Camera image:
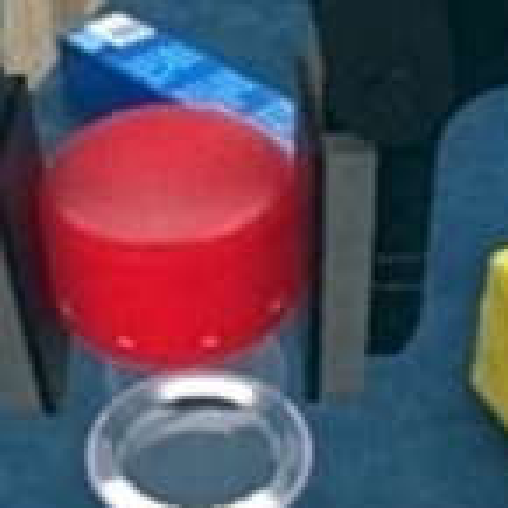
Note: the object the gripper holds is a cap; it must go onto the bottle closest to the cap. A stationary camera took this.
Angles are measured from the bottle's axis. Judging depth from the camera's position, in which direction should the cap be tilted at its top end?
Away from the camera's position
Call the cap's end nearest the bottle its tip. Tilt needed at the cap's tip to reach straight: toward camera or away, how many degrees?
Toward, 4°
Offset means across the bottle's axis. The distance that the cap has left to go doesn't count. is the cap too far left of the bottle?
yes
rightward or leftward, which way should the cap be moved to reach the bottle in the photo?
rightward
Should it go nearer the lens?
No
